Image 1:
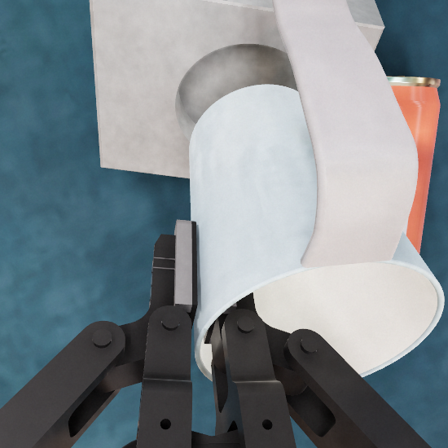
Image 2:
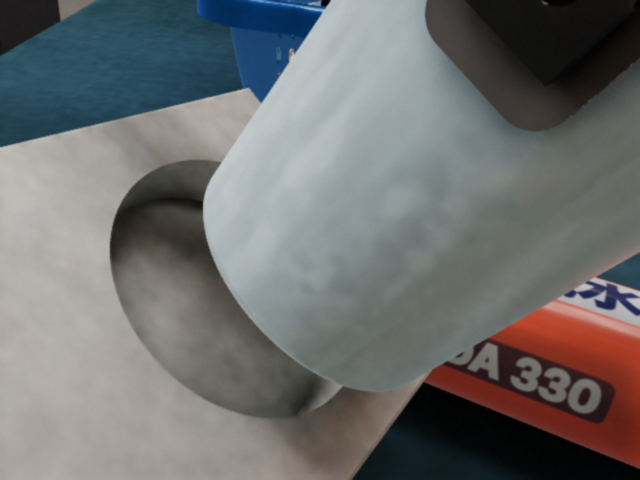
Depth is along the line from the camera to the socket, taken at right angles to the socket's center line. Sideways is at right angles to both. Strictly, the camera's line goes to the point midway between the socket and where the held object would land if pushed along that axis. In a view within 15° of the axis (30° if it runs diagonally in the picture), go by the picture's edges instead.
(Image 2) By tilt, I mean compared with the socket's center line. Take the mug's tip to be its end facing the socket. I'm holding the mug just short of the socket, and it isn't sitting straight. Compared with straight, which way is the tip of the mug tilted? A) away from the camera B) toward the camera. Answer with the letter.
B
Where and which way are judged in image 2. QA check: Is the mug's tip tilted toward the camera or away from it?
The tip is tilted 10° toward the camera.
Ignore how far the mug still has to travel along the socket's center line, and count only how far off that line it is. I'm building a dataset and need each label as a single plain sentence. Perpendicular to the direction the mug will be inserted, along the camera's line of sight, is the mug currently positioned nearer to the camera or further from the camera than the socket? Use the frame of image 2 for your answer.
It is positioned further from the camera.
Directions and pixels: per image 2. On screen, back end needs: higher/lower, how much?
Lower, 3°
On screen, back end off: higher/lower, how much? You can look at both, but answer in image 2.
Higher, 3°
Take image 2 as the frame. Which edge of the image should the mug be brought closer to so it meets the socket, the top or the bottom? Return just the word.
top
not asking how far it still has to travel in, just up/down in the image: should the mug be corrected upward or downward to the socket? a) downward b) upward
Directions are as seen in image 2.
b
